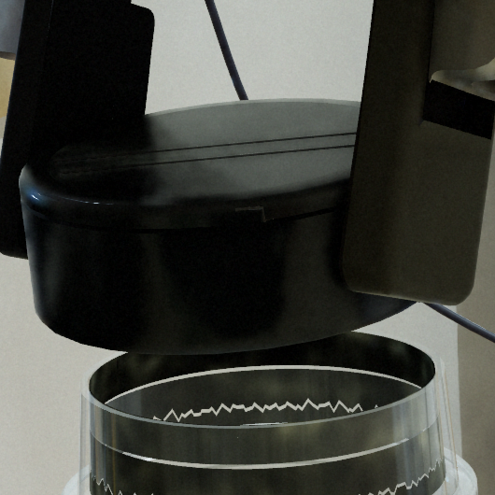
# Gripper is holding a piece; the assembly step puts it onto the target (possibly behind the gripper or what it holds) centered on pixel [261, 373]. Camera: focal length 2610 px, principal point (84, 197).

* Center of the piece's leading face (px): (238, 287)
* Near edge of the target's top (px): (265, 428)
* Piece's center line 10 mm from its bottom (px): (230, 215)
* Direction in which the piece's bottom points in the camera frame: [0.12, 0.96, 0.26]
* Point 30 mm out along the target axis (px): (249, 152)
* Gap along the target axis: 10.7 mm
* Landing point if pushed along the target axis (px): (242, 364)
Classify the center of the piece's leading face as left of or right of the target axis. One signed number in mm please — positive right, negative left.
-2.5
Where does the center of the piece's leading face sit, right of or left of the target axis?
Left
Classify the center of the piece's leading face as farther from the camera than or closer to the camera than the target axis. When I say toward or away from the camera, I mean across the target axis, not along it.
Farther
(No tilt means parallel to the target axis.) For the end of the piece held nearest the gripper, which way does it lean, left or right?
left
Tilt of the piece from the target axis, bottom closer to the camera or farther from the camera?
Farther
